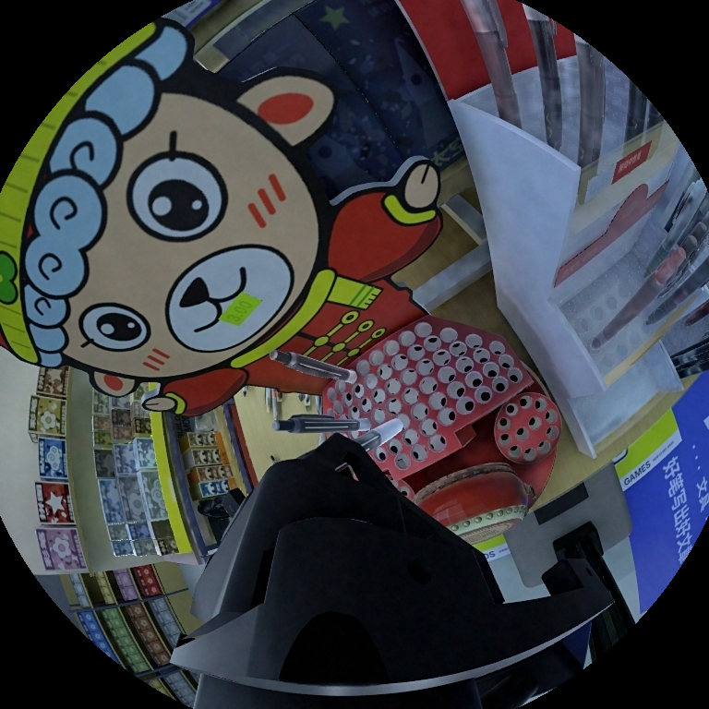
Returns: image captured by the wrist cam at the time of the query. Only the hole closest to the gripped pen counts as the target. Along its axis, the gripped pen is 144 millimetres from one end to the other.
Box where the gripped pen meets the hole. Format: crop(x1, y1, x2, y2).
crop(340, 380, 440, 480)
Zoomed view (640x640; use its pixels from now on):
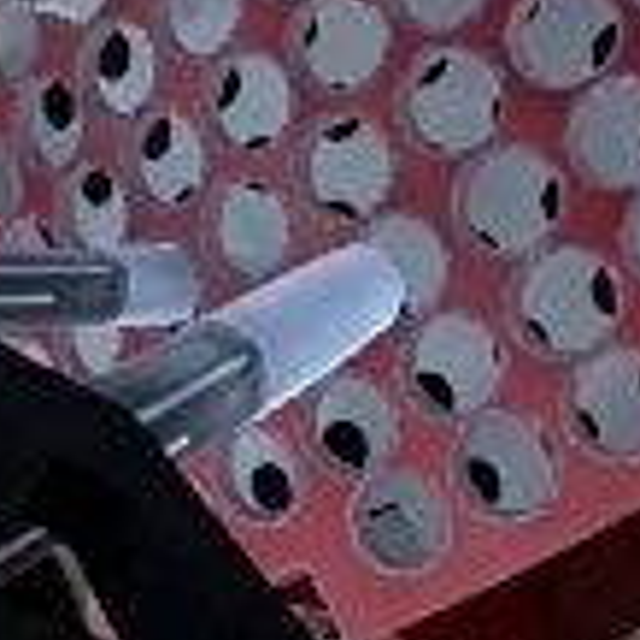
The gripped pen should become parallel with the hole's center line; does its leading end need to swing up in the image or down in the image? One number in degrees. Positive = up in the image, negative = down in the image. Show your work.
Leading end at x=394, y=268
50 mm back along its center line: x=244, y=359
If it were straight, that would be at x=208, y=295
The difference has a component of 68.1 px down in the image
At about 10.58 px/mm, that's 68.1 / 10.58 = 6.4 mm
Its tail end leans asin(6.4 / 50) = 7° that way, so its leading end points up in the image
Answer: -7
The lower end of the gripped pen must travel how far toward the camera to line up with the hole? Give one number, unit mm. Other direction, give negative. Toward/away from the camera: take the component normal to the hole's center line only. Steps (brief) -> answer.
Leading end at x=394, y=268, hole at x=396, y=265
Gap along the axis ≈ 9.1 mm
Pushed straight in, it lands at x=419, y=264
Its miss has a component of 22.9 px toward the camera
Scale that way ≈ 7.44 px/mm
Offset = 22.9 / 7.44 = 3.1 mm
Answer: -3.1
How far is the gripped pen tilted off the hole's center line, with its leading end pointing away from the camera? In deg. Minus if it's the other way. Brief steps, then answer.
Leading end at x=394, y=268
50 mm back along its center line: x=244, y=359
If it were straight, that would be at x=208, y=295
The difference has a component of 24.7 px toward the camera
At about 9.52 px/mm, that's 24.7 / 9.52 = 2.6 mm
Its tail end leans asin(2.6 / 50) = 3° that way, so its leading end points away from the camera
Answer: 3
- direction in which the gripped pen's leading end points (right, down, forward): [0.44, 0.06, 0.89]
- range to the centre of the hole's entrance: 21.9 cm
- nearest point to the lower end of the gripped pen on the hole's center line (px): x=370, y=269
